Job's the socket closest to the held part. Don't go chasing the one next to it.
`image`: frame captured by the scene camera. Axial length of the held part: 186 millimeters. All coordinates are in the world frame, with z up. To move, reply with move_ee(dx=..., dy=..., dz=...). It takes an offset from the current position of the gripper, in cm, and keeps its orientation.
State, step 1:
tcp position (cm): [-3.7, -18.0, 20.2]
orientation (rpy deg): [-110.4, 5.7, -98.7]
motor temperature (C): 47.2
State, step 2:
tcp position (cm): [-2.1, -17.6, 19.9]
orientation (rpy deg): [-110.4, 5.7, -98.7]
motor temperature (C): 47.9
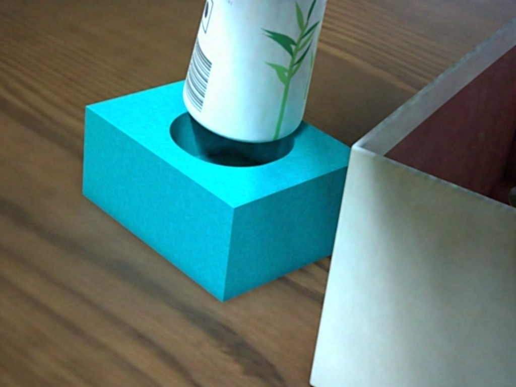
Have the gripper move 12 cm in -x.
move_ee(dx=-12.0, dy=0.0, dz=0.0)

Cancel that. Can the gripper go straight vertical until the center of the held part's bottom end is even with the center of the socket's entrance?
move_ee(dx=0.0, dy=0.0, dz=-0.8)
